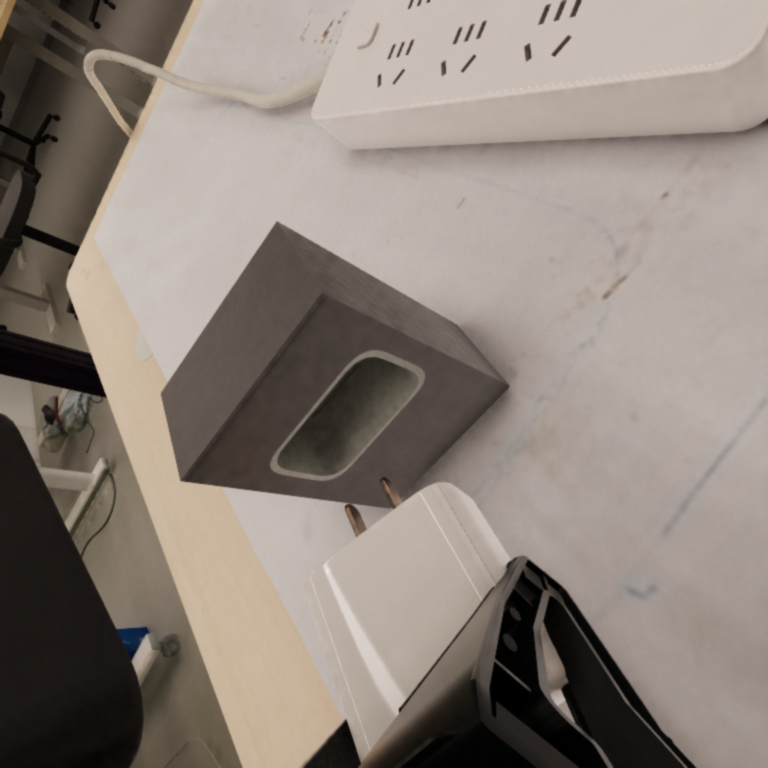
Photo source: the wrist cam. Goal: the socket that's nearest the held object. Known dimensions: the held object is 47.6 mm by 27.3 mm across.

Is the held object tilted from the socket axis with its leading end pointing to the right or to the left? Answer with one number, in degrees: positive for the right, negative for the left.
1
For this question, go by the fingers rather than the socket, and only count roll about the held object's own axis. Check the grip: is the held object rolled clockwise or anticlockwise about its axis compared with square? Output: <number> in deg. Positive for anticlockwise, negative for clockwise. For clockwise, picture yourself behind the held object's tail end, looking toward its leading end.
-15
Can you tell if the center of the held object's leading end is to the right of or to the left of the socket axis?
Left
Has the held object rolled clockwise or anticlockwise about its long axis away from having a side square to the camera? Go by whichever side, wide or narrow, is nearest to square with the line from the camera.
Anticlockwise
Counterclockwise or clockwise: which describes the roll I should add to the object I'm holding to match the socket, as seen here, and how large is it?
Counterclockwise, 15°.
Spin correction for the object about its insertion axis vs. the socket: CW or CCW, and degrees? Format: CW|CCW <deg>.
CCW 15
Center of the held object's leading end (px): (366, 492)
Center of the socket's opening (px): (348, 421)
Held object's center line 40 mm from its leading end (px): (429, 624)
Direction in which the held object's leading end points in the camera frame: [-0.39, -0.65, 0.65]
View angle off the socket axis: 52 deg
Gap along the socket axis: 25.6 mm
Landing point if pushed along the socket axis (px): (334, 428)
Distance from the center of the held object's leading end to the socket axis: 4.8 mm
